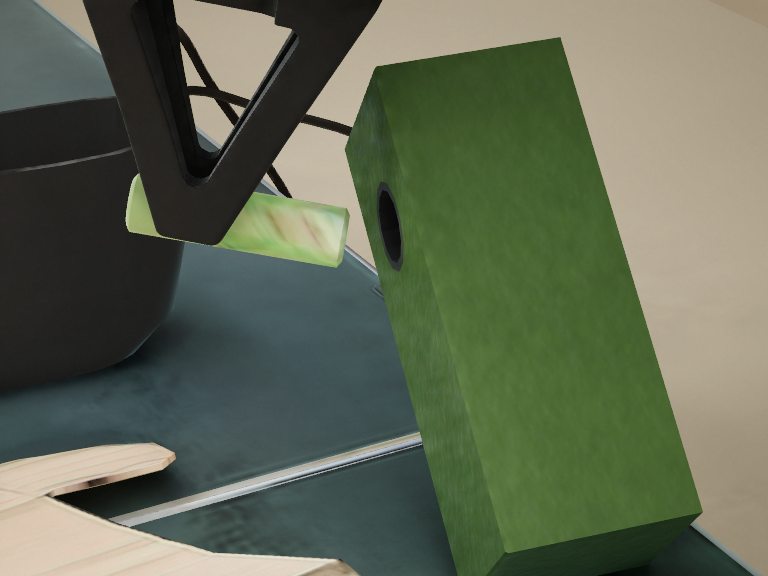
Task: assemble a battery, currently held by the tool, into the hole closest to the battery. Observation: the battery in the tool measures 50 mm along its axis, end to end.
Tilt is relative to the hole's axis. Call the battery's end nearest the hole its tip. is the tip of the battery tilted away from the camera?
no
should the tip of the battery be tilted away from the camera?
yes
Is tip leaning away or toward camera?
toward
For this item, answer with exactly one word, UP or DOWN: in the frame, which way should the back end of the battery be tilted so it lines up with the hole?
DOWN
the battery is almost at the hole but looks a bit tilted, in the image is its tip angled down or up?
its tip is angled down.
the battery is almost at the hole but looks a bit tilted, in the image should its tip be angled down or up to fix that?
its tip should be angled up.
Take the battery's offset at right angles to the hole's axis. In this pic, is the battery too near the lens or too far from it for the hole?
Too far
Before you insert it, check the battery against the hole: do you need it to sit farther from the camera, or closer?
Closer
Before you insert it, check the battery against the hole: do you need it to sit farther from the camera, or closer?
Closer
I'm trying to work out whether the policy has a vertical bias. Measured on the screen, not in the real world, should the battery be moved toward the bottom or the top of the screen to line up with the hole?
Top
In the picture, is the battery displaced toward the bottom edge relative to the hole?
Yes
